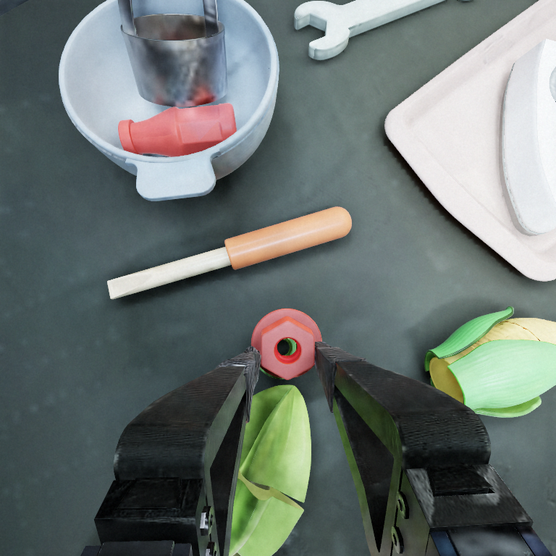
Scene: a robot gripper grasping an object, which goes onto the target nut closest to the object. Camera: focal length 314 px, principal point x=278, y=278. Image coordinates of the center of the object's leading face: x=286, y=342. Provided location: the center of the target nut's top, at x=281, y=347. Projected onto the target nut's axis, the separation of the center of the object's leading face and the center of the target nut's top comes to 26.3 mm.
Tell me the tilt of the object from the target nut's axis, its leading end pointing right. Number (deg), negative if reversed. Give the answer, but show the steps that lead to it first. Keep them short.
Leading end at x=286, y=342
10 mm back along its center line: x=287, y=348
If it were straight, that would be at x=286, y=342
The difference has a component of 0.6 px right
At about 2.17 px/mm, that's 0.6 / 2.17 = 0.3 mm
Its back end leans asin(0.3 / 10) = 2° that way, so its leading end points left
So: -2
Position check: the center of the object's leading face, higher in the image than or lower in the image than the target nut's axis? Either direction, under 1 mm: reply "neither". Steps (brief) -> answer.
Leading end at x=286, y=342, target nut at x=281, y=347
Gap along the axis ≈ 26.3 mm
Pushed straight on, it lands at x=285, y=343
Its miss has a component of 4.2 px up in the image
Scale that way ≈ 1.78 px/mm
Offset = 4.2 / 1.78 = 2.4 mm
So: higher
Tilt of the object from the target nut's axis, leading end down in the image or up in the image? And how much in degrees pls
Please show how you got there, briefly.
Leading end at x=286, y=342
10 mm back along its center line: x=287, y=348
If it were straight, that would be at x=286, y=342
The difference has a component of 6.1 px down in the image
At about 2.22 px/mm, that's 6.1 / 2.22 = 2.7 mm
Its back end leans asin(2.7 / 10) = 16° that way, so its leading end points up in the image
So: 16 degrees up
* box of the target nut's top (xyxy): [251, 317, 311, 379]
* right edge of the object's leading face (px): x=321, y=342
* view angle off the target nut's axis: 0 degrees
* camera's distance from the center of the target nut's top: 18.4 cm
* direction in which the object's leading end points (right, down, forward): [-0.02, -0.06, 1.00]
